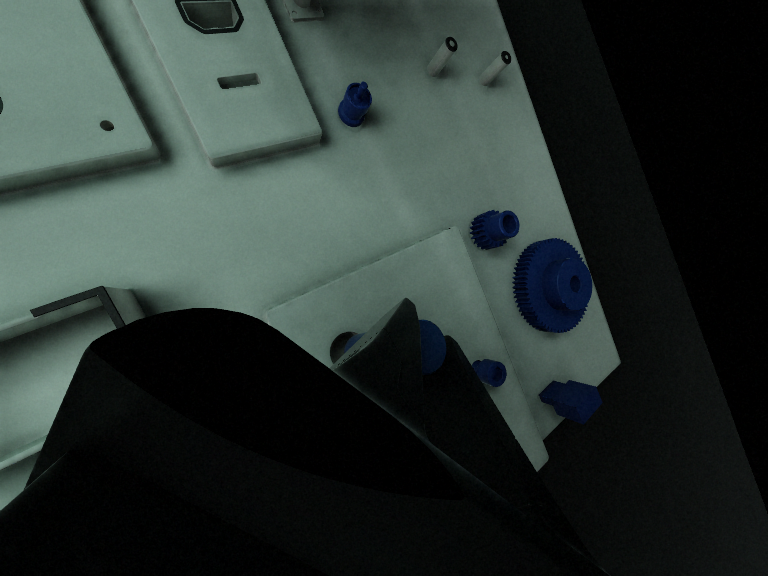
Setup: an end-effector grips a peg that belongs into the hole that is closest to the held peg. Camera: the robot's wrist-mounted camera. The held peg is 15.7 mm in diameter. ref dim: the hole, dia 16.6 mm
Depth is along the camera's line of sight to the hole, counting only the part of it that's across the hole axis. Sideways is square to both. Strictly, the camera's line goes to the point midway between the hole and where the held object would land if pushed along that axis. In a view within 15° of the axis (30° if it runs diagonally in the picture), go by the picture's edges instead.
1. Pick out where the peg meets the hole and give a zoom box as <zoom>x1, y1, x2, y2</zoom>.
<zoom>300, 300, 450, 450</zoom>
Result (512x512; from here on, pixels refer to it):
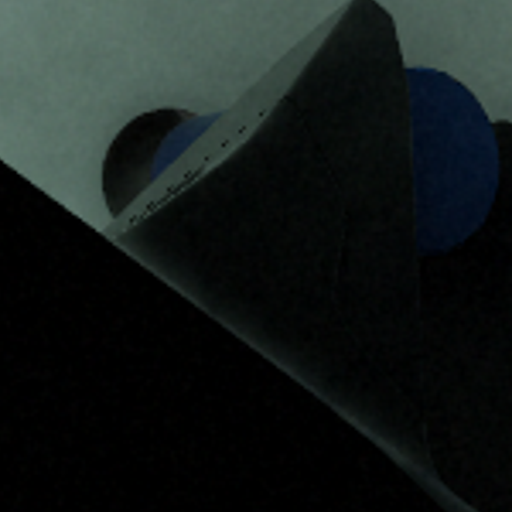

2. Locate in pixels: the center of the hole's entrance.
[167, 174]

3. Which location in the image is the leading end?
[207, 177]

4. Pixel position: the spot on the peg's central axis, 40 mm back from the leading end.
[372, 163]

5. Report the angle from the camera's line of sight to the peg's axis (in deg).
22°

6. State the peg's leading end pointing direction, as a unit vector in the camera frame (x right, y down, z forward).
[-0.45, 0.23, 0.86]

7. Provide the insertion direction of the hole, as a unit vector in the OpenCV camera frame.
[-0.39, 0.05, 0.92]

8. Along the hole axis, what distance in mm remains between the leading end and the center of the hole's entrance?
3.3 mm

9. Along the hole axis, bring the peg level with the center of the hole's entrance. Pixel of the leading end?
[199, 174]

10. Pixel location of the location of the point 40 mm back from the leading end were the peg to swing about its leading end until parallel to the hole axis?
[346, 246]

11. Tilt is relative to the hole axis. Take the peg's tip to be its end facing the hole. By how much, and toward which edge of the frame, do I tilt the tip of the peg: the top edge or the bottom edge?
11° toward the top edge

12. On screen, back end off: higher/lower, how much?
Higher, 11°

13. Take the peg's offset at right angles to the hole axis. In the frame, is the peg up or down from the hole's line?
It's up from the line in the frame.

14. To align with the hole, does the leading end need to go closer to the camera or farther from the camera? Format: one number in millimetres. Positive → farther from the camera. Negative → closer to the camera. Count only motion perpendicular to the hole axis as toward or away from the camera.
-3.9
